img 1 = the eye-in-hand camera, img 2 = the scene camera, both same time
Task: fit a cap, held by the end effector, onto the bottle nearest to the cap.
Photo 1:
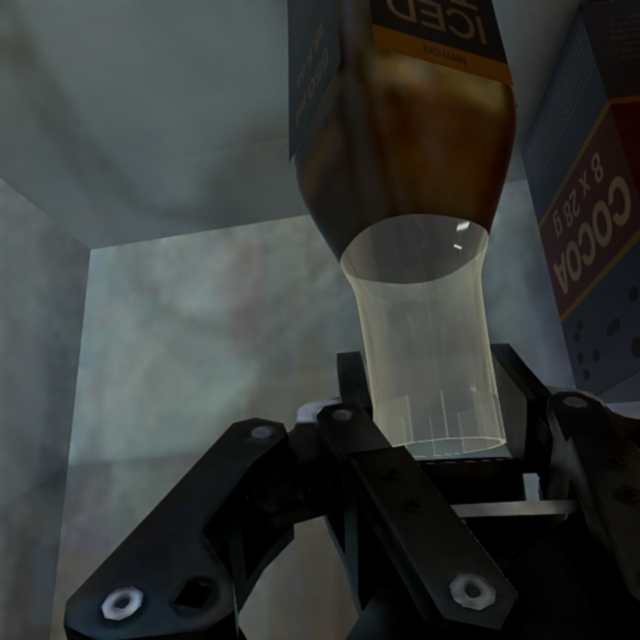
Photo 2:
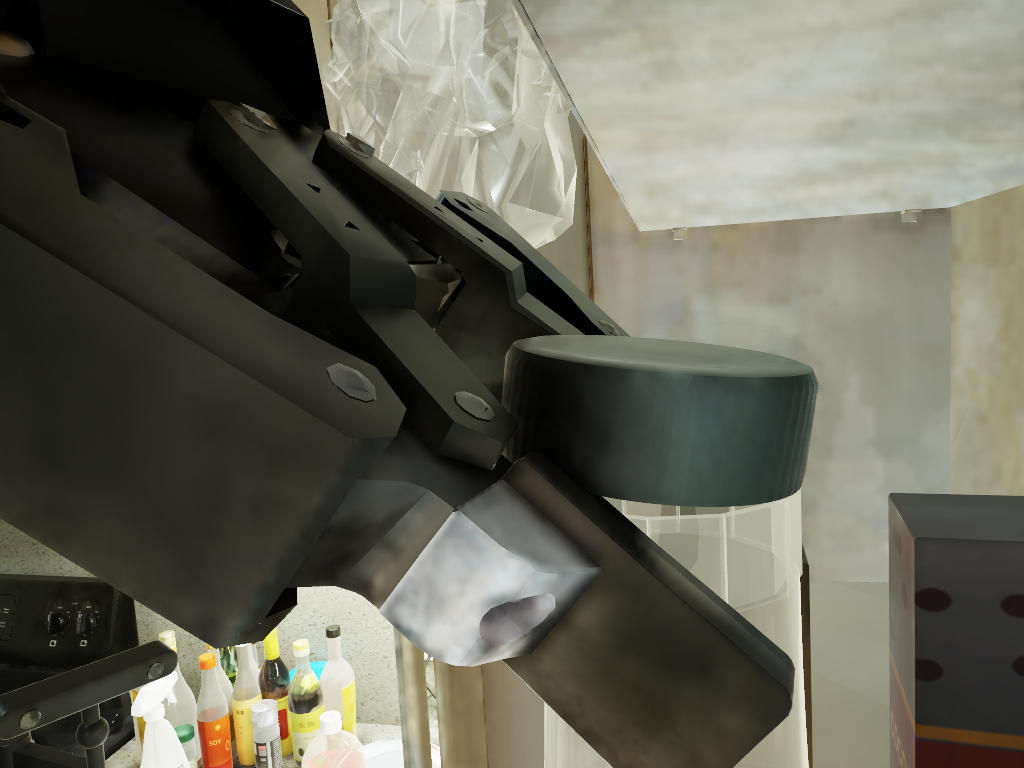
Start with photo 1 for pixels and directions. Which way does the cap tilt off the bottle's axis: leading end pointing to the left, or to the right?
Right
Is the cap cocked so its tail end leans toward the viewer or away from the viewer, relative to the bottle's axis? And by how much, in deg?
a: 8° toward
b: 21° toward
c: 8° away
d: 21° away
c
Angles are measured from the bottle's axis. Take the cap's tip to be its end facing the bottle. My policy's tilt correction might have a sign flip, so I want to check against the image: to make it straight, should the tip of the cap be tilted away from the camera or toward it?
The tip should be tilted away from the camera.
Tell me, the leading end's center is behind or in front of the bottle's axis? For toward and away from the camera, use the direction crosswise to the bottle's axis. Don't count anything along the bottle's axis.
In front
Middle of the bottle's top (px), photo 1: [440, 448]
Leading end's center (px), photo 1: [440, 460]
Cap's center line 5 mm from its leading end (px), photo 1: [442, 479]
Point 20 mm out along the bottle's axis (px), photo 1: [451, 525]
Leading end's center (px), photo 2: [645, 460]
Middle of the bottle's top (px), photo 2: [663, 483]
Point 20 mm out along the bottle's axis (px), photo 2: [659, 340]
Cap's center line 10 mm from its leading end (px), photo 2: [652, 389]
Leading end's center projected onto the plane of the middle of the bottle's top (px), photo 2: [646, 484]
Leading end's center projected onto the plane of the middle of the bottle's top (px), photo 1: [438, 447]
